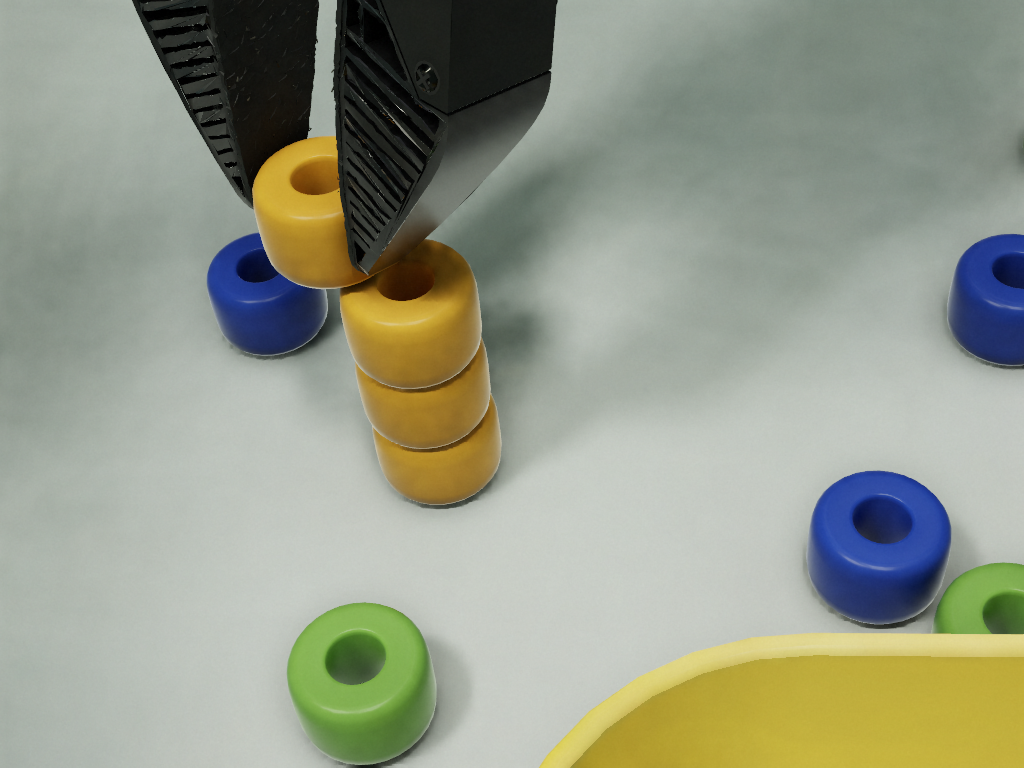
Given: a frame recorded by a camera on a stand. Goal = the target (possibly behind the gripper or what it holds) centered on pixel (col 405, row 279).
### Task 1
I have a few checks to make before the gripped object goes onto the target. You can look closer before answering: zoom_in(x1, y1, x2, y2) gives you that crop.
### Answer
zoom_in(150, 90, 550, 490)
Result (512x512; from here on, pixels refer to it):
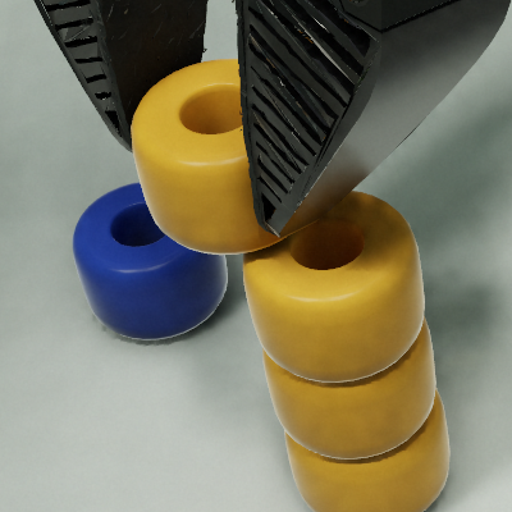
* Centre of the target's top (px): [326, 242]
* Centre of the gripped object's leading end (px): [237, 202]
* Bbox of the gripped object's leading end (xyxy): [154, 147, 320, 260]
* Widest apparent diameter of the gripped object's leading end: 167 px
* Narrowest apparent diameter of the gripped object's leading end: 109 px
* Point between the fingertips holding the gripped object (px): [224, 191]
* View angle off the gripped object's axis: 49°
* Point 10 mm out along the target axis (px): [318, 194]
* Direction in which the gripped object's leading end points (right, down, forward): [0.07, 0.68, 0.73]
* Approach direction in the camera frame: [0.08, 0.67, 0.74]
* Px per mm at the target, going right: 6.4
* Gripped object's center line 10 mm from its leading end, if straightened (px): [227, 154]
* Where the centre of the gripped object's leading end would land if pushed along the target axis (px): [238, 207]

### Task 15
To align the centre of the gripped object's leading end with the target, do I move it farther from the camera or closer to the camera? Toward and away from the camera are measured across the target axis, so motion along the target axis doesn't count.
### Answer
Closer

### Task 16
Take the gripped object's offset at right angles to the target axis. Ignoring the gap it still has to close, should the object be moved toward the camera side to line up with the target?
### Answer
Yes

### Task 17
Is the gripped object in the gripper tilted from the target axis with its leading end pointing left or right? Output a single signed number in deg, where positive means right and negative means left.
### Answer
0

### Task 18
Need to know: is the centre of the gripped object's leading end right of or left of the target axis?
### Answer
Left

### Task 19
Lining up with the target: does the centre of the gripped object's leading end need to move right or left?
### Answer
Right

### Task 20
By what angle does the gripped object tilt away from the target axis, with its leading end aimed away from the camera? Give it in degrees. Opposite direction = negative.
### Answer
-1

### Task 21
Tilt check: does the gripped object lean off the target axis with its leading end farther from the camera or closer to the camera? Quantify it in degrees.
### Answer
1° closer
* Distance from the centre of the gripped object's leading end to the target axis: 0.0173 m
